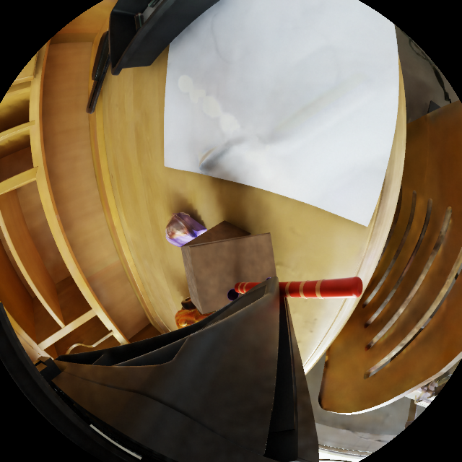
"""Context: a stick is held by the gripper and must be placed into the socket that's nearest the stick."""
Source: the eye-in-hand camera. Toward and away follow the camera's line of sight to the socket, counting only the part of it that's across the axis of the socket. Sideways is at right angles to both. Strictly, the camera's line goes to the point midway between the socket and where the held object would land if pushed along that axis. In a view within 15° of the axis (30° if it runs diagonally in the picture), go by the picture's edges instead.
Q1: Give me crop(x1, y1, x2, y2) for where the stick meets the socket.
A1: crop(180, 230, 280, 330)
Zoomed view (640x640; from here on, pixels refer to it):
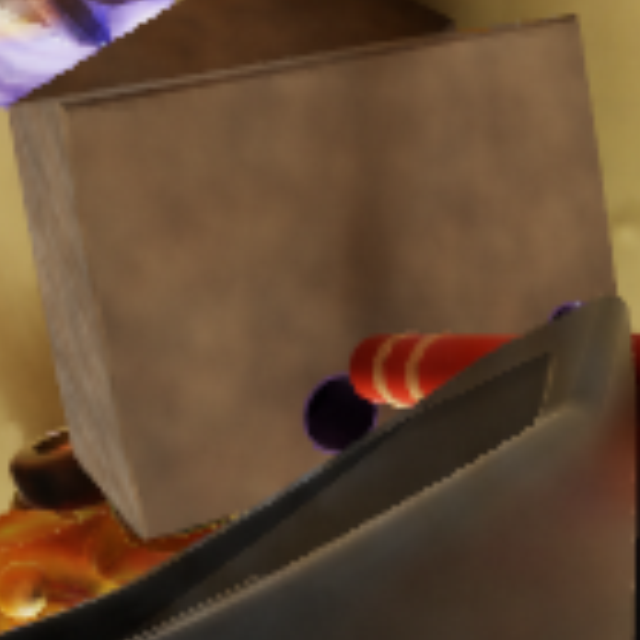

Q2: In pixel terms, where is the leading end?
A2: (373, 368)

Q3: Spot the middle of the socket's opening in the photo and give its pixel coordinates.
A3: (341, 414)

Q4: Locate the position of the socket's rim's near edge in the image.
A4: (309, 399)

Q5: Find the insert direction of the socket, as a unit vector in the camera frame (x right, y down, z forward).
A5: [-0.42, 0.09, 0.90]

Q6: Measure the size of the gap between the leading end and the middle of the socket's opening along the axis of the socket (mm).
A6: 2

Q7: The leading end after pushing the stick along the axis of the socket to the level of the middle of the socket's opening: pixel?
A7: (363, 363)

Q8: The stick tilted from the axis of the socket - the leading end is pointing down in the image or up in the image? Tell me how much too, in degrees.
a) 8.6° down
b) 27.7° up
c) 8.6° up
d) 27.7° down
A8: a
